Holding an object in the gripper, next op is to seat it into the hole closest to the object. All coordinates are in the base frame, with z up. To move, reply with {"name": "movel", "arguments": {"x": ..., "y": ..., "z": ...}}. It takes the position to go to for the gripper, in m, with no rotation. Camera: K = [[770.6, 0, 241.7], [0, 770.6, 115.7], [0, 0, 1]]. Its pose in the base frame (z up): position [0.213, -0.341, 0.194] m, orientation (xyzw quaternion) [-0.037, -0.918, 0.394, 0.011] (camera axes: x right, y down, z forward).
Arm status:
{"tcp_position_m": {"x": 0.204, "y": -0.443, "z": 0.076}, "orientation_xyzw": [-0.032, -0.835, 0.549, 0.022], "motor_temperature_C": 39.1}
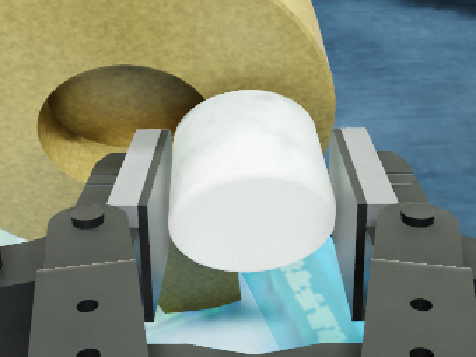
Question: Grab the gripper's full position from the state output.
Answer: {"x": 0.204, "y": -0.443, "z": 0.076}
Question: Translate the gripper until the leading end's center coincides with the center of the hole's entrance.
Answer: {"name": "movel", "arguments": {"x": 0.229, "y": -0.446, "z": 0.077}}
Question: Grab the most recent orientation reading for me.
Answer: [-0.032, -0.835, 0.549, 0.022]
